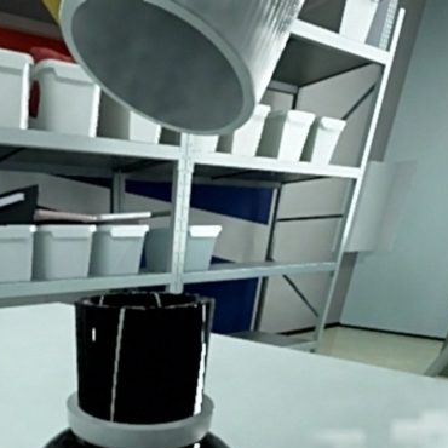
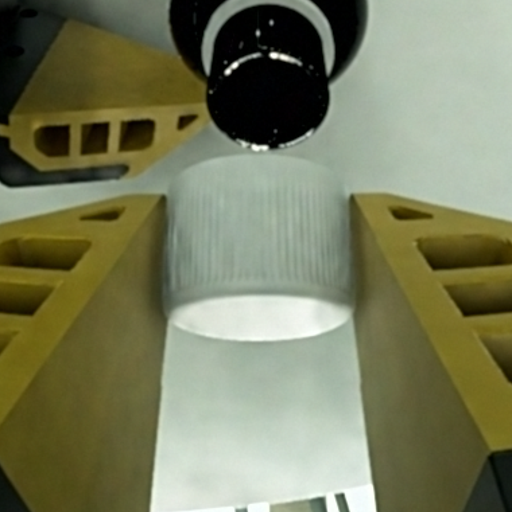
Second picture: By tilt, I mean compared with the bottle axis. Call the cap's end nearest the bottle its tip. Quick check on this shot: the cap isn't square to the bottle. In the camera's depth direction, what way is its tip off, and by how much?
Toward the camera, 23.9°
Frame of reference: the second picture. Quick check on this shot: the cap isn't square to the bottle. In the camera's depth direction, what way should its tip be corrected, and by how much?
Away from the camera, 23.9°
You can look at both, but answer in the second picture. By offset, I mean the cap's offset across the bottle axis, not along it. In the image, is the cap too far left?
Yes
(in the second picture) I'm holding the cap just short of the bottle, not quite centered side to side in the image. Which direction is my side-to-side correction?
Rightward.
